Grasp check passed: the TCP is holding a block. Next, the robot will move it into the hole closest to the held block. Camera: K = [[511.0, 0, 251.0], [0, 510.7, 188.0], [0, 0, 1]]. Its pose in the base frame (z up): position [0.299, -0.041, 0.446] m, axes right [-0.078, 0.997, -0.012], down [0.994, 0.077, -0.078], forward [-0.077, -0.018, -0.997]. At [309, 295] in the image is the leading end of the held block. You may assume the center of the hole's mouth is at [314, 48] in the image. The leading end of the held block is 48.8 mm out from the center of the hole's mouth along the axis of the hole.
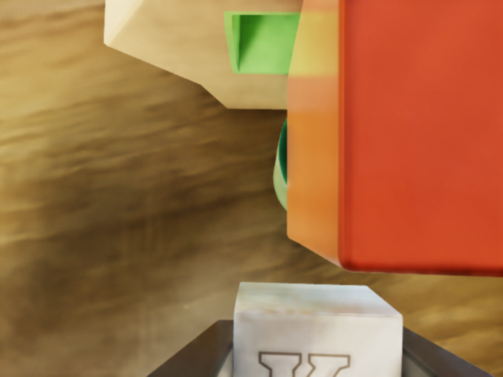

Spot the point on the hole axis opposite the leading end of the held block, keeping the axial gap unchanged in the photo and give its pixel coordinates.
[311, 301]

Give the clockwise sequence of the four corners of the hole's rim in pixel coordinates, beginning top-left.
[229, 14], [419, 16], [376, 73], [237, 72]

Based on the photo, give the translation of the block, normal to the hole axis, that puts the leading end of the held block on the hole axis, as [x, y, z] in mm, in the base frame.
[0.0, -0.5, 8.8]

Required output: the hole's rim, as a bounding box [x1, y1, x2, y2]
[229, 14, 419, 73]

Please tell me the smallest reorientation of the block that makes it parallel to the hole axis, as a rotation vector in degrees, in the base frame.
[0, -4, 1]

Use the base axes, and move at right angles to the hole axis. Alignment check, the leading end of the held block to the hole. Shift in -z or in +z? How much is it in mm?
+z, 8.8 mm

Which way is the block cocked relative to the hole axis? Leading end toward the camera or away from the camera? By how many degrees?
Toward, 3°

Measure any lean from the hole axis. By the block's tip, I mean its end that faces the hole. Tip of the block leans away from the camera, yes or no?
No

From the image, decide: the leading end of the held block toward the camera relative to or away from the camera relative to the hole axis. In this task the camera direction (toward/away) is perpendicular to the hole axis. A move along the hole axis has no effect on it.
Away

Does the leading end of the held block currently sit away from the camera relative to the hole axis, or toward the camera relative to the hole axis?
Away

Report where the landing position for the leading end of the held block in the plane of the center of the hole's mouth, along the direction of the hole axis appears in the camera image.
[312, 63]

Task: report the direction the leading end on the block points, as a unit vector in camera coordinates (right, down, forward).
[0.03, -1.00, 0.02]

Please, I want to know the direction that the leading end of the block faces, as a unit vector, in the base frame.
[-1.00, -0.05, 0.06]

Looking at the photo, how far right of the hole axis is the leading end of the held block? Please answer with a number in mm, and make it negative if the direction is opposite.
-0.4

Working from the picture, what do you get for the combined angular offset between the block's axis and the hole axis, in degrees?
4°
